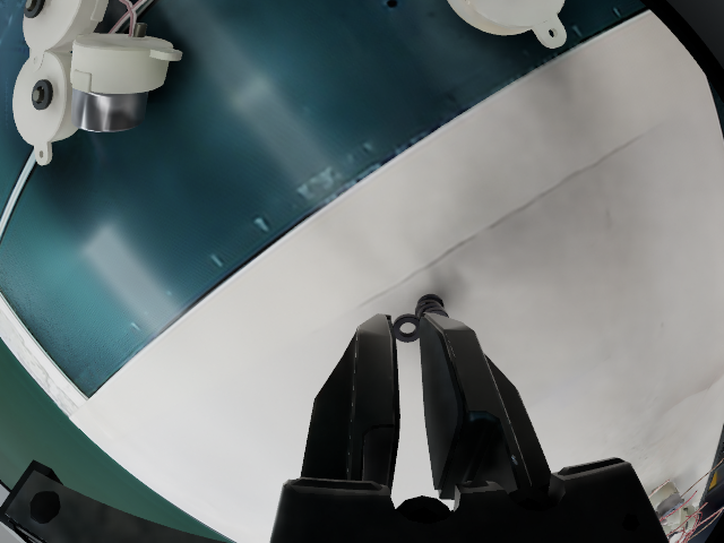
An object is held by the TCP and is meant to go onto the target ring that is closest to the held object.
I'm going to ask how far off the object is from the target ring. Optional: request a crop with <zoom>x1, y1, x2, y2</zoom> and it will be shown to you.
<zoom>320, 240, 460, 380</zoom>
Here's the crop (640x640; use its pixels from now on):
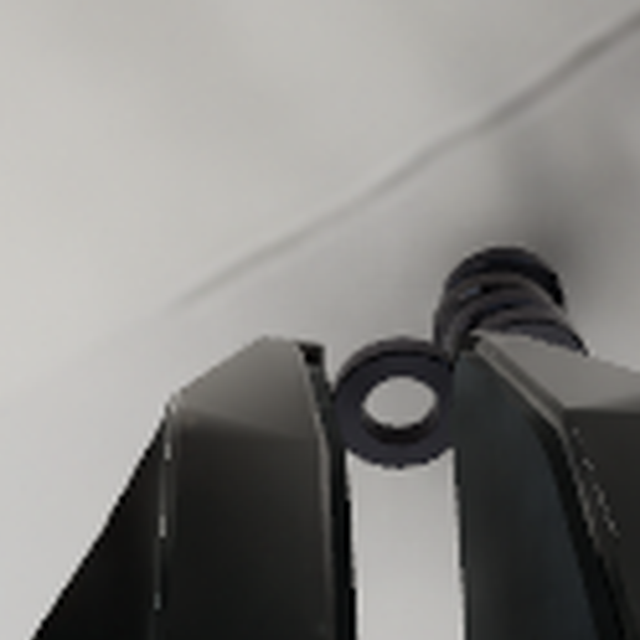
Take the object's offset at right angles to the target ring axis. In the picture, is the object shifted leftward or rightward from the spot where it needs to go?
It's shifted leftward.
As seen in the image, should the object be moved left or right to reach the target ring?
Right
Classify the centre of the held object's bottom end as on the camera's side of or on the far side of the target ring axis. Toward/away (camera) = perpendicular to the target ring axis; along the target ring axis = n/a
Camera's side
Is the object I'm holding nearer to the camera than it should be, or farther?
It's nearer than it should be.
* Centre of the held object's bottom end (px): (399, 395)
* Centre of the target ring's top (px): (526, 377)
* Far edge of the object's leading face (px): (412, 451)
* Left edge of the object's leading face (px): (330, 409)
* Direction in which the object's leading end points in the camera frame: [0.04, -0.40, 0.92]
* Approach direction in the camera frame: [0.03, -0.41, 0.91]
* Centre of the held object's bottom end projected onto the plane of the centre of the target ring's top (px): (393, 353)
